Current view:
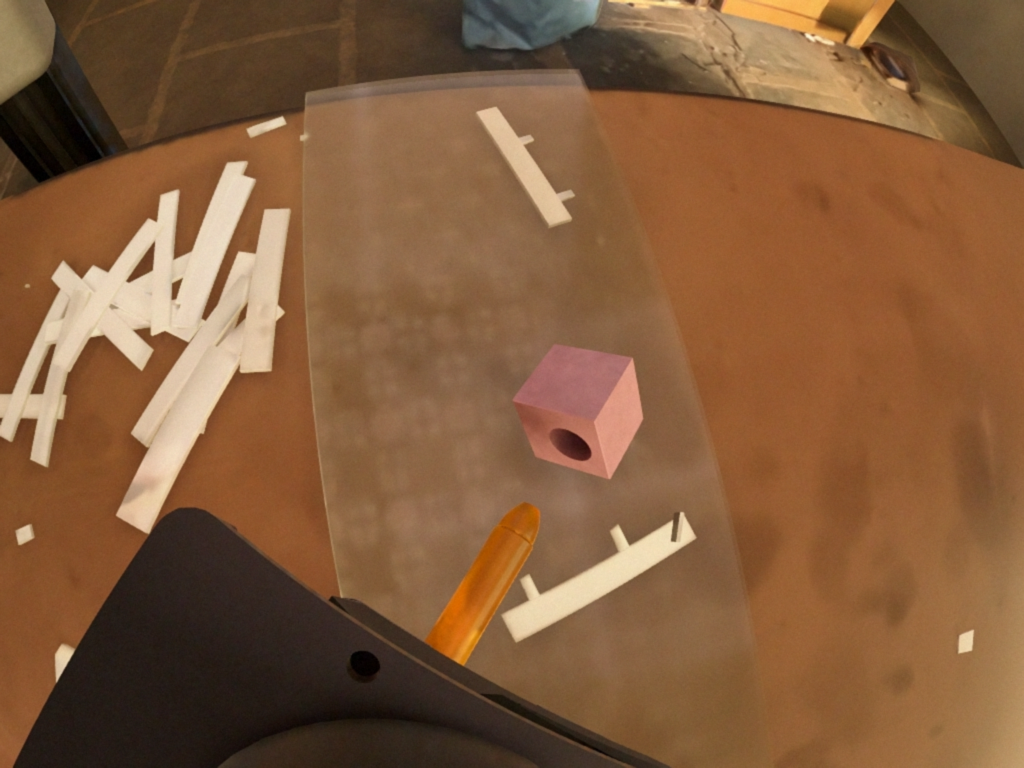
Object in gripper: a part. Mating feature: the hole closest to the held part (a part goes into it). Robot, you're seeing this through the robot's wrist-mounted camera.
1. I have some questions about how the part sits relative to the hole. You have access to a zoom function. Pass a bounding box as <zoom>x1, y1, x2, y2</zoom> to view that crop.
<zoom>420, 380, 680, 640</zoom>
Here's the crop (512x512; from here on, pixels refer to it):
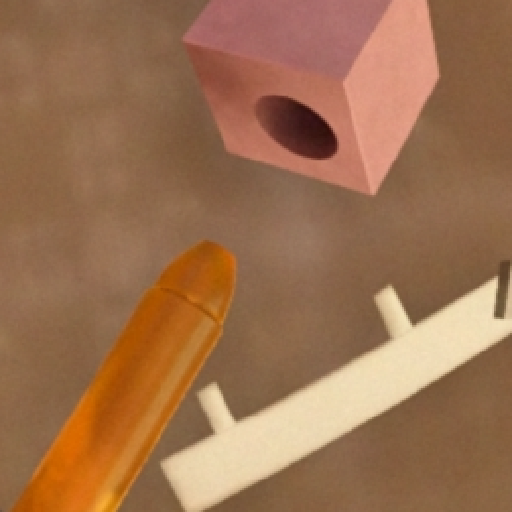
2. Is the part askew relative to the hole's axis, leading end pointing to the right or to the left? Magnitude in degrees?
left, 3°
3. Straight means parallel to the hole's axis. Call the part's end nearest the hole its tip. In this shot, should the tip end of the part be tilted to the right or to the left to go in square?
It should be tilted to the right.
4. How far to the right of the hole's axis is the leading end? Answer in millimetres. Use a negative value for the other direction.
0.4
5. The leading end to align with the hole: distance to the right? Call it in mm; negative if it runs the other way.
-0.4
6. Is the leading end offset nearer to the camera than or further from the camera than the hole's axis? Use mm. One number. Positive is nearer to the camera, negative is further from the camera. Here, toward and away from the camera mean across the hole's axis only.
0.2
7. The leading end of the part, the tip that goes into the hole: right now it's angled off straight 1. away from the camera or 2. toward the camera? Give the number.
2
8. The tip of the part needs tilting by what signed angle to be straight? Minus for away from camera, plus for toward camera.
-5°
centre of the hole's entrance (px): [295, 128]
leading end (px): [218, 250]
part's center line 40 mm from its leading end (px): [92, 463]
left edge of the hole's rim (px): [255, 102]
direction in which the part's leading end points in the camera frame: [0.49, -0.75, 0.45]
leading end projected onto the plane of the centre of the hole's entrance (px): [297, 128]
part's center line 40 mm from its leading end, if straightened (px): [81, 454]
